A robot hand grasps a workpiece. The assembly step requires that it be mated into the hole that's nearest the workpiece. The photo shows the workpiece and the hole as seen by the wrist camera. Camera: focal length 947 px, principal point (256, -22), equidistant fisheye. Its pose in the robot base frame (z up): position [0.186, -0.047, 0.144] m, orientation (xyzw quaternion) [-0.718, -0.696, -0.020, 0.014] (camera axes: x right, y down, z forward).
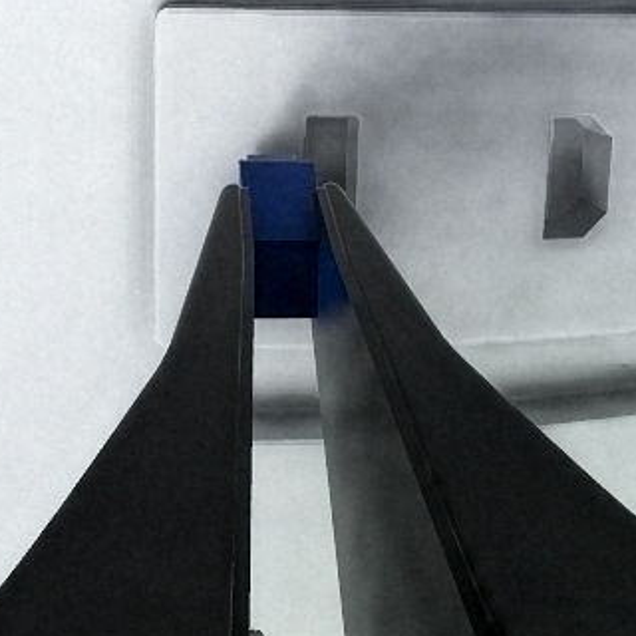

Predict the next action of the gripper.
Shift the workpiece 8.7 mm to the right and 4.2 mm toward the top of the picture. Then push it straight in.
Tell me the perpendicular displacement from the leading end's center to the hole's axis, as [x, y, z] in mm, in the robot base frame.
[-4.0, 8.8, 0.0]
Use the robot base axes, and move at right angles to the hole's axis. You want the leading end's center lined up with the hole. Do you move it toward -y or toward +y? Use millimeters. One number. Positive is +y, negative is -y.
8.8
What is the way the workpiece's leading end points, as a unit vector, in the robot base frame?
[-0.02, 0.00, -1.00]
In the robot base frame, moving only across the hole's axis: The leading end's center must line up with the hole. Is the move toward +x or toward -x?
-x
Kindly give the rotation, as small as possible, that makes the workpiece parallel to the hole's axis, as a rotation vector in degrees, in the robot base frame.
[0, -1, 0]
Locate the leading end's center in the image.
(269, 217)
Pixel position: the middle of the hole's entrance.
(330, 184)
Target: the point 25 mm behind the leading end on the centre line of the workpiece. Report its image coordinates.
(283, 277)
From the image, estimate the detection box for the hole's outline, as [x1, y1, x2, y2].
[301, 115, 359, 250]
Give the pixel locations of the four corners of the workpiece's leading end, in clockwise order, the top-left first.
(247, 154), (294, 154), (290, 277), (244, 277)
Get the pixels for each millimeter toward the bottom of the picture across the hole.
6.9
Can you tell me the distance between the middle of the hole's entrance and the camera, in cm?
13.4 cm
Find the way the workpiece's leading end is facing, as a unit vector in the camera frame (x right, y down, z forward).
[-0.05, -0.03, 1.00]
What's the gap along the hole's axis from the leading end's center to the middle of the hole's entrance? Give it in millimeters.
Hard to tell when looking along the axis: roughly 0 to 6 mm. A side view would settle it.
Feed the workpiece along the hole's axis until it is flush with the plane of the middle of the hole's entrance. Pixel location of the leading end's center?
(268, 214)
